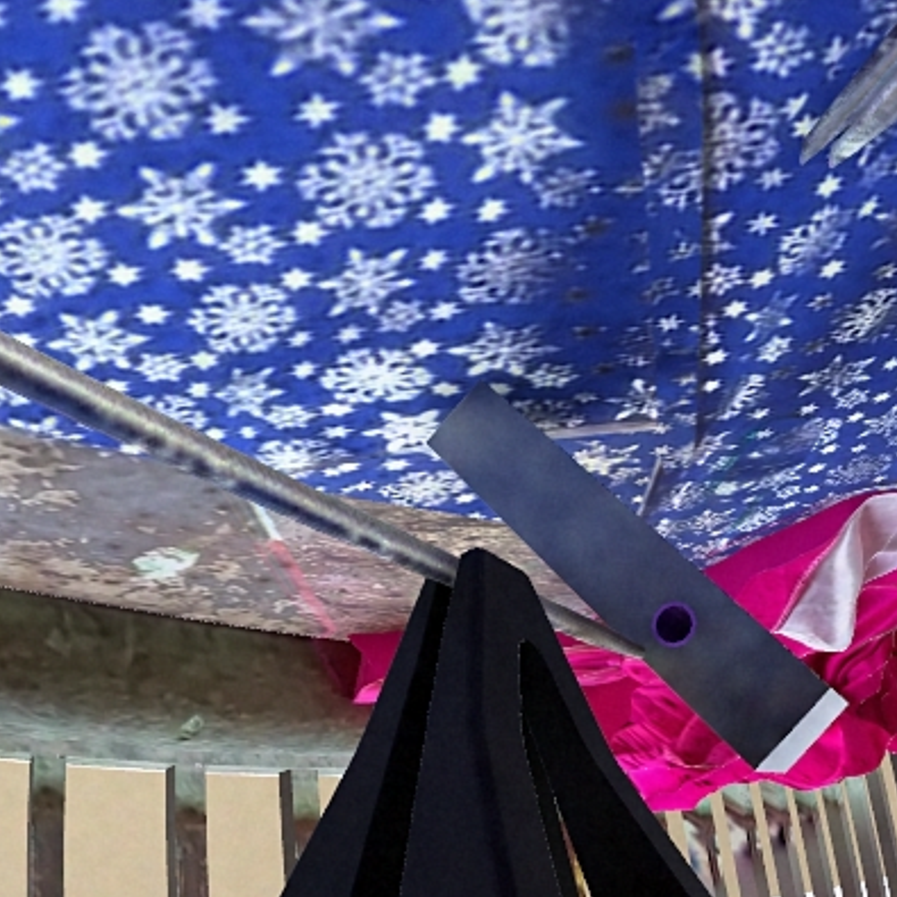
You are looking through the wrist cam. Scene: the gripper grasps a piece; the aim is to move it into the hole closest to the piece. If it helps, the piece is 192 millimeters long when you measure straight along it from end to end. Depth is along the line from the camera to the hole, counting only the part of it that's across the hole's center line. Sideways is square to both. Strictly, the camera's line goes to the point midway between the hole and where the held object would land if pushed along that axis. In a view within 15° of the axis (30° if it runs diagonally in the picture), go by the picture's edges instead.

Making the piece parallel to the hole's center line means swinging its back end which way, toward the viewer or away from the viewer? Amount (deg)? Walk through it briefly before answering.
If it were straight, the piece would be seen about 21° from end-on
It's seen about 28° from end-on
Its back end leans 28 - 21 = 7° away from the viewer, so its leading end points toward the viewer
Final answer: toward, 7 degrees
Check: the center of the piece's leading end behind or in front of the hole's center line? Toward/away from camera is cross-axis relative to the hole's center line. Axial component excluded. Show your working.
Leading end at [641, 653], hole at [673, 624]
Gap along the axis ≈ 0.2 mm
Pushed straight in, it lands at [642, 653]
Its miss has a component of 13.9 px away from the viewer
Scale that way ≈ 4.34 px/mm
Offset = 13.9 / 4.34 = 3.2 mm
Final answer: behind
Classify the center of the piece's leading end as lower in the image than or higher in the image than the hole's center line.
lower
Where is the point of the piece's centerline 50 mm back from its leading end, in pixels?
[511, 597]
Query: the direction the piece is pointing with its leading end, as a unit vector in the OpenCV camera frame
[0.53, 0.33, 0.78]
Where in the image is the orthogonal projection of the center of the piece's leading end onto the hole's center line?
[673, 624]
